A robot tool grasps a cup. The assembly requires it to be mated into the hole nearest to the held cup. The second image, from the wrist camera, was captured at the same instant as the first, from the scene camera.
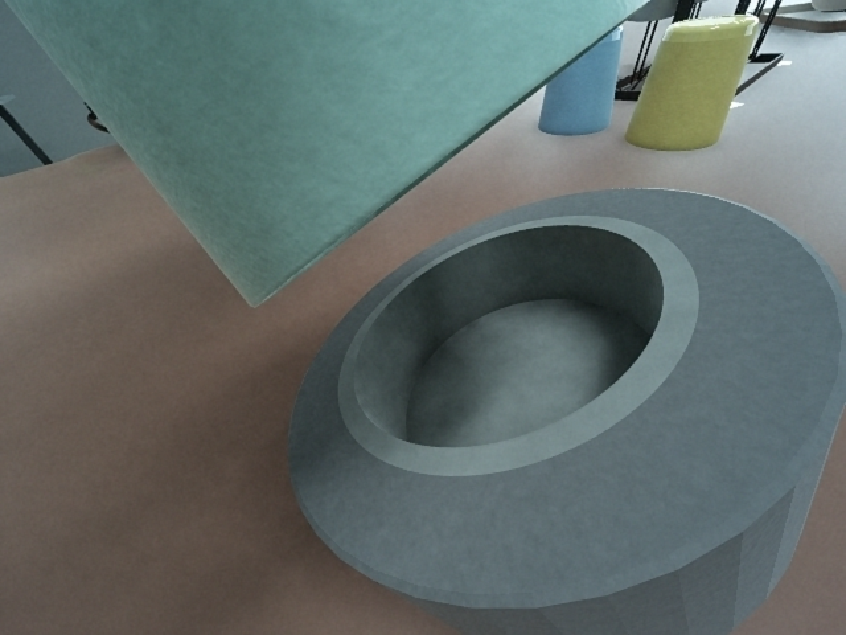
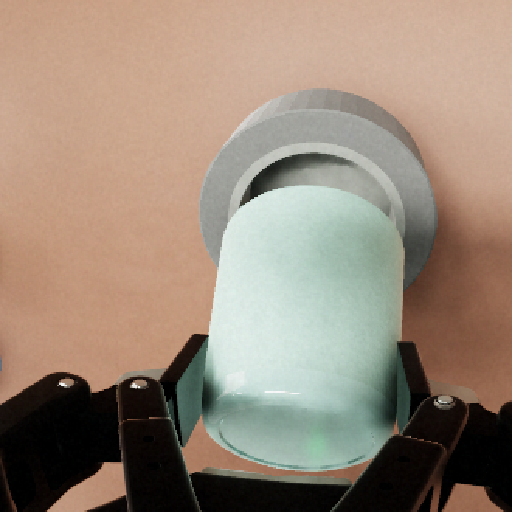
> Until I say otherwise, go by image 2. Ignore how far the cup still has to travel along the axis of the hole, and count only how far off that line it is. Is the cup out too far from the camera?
No
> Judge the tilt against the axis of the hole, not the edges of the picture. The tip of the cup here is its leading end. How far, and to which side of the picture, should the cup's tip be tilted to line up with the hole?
3° to the right
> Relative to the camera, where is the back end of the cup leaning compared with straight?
Away from the camera
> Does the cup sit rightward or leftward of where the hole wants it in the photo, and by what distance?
Rightward, 0.9 mm
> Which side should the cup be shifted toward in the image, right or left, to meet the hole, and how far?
Left, 0.9 mm
